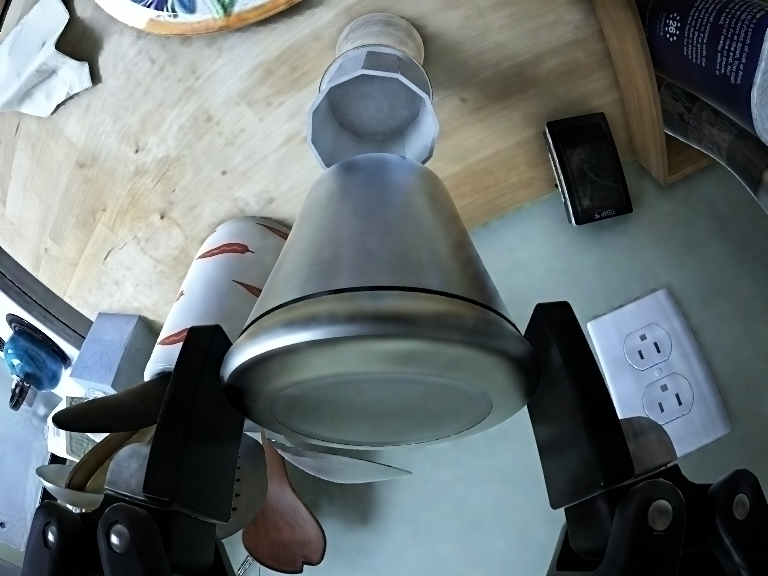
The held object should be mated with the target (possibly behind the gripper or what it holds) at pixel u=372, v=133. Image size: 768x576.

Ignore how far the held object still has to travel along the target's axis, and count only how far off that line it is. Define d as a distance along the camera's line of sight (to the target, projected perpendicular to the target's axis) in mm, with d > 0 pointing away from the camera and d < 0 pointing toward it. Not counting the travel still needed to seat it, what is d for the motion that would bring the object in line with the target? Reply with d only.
-23

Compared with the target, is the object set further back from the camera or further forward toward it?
Further back

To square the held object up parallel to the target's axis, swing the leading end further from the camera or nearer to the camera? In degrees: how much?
1.4° further

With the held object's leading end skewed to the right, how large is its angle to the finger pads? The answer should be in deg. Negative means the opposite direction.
1.3

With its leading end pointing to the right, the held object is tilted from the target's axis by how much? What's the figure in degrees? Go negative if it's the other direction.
-1.3

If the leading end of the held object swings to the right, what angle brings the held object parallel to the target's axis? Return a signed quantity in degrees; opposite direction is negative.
1.3

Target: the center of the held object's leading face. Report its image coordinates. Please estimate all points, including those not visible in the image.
[378, 220]

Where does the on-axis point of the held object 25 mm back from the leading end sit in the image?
[379, 279]

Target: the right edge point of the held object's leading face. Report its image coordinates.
[452, 223]

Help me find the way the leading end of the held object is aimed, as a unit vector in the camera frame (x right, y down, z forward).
[-0.02, -0.76, 0.65]

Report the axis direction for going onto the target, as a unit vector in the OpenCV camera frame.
[0.00, -0.75, 0.67]

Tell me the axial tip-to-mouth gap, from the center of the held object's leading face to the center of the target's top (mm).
16

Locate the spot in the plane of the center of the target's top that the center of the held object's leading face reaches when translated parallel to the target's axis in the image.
[379, 192]
